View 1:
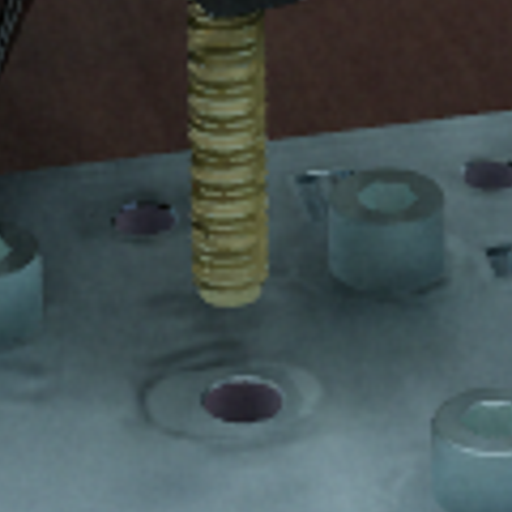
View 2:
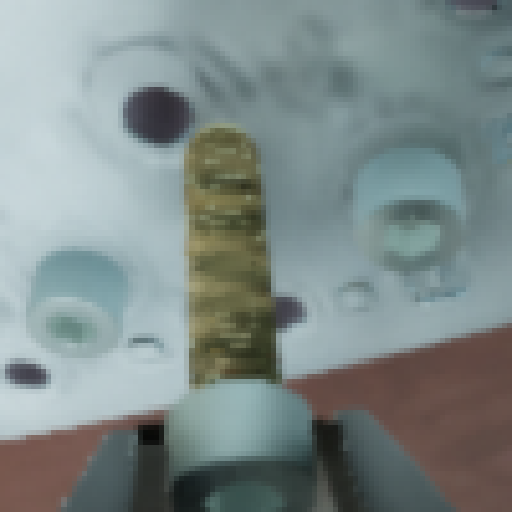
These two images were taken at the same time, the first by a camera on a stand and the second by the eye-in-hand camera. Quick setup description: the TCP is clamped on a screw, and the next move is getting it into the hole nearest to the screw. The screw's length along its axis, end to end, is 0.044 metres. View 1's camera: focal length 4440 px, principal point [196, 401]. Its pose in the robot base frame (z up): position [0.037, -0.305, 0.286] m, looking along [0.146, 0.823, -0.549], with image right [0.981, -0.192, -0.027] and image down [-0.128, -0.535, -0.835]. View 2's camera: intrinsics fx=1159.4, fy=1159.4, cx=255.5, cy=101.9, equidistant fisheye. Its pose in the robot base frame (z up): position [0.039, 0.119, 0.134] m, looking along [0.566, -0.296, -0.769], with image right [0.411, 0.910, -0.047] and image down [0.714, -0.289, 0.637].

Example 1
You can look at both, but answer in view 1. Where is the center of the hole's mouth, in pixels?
[243, 399]

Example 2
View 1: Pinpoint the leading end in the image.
[229, 293]

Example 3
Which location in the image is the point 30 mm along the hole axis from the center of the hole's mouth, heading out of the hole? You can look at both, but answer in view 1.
[237, 146]

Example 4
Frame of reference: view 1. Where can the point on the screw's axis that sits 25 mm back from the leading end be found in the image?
[226, 70]

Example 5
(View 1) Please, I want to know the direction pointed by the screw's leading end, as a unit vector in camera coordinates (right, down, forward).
[0.02, 0.89, 0.45]

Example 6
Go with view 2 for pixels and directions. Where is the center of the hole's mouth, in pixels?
[157, 117]

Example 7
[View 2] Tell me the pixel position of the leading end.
[222, 143]

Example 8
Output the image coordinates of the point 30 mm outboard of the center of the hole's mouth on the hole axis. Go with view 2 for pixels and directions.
[123, 324]

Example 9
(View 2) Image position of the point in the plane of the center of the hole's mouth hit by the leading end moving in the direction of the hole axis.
[227, 97]

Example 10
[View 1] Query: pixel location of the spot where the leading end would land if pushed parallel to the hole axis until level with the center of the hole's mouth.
[230, 356]

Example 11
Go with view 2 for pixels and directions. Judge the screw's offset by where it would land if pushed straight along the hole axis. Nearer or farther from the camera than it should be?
nearer

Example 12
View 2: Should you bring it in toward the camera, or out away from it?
Out away from it

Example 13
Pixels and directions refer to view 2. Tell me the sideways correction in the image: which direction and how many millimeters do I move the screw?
Left, 7.3 mm

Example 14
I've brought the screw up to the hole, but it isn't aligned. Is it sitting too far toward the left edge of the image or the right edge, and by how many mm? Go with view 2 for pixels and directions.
The right edge, 7.3 mm

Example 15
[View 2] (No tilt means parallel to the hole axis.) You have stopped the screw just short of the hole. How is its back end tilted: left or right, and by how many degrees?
Right, 6.1°

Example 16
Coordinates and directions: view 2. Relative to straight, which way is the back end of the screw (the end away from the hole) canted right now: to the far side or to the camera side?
Camera side

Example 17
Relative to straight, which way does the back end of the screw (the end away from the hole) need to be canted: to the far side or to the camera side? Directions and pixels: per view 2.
Far side

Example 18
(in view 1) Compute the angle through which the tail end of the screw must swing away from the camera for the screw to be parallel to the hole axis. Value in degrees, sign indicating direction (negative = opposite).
-6.4

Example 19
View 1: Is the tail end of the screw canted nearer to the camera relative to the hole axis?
No
